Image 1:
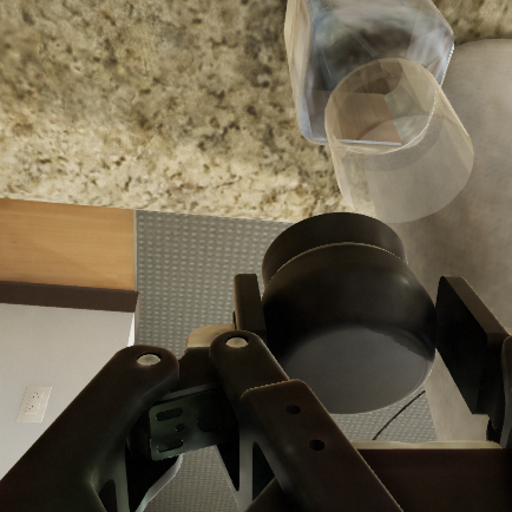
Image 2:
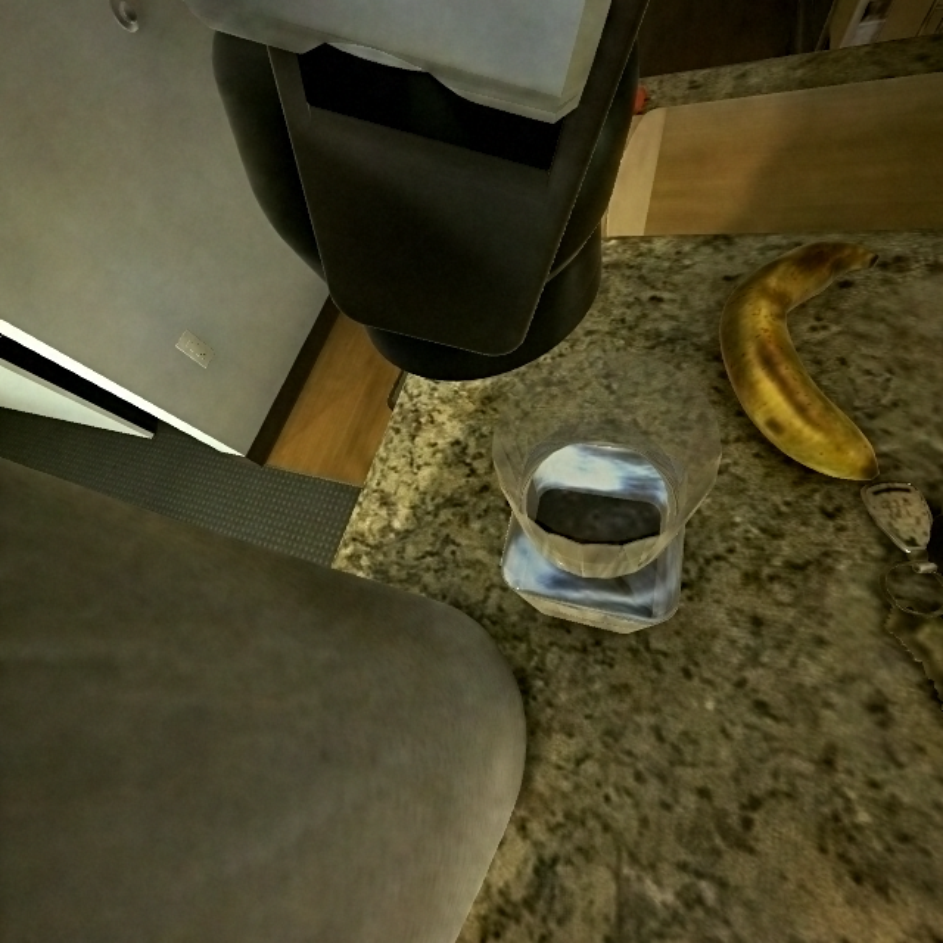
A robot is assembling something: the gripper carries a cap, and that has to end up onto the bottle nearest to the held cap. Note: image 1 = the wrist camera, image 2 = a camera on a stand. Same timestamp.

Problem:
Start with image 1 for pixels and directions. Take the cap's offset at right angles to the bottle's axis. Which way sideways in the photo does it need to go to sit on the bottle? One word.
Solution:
right

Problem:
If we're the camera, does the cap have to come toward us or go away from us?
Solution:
toward us

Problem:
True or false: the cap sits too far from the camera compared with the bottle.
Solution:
True
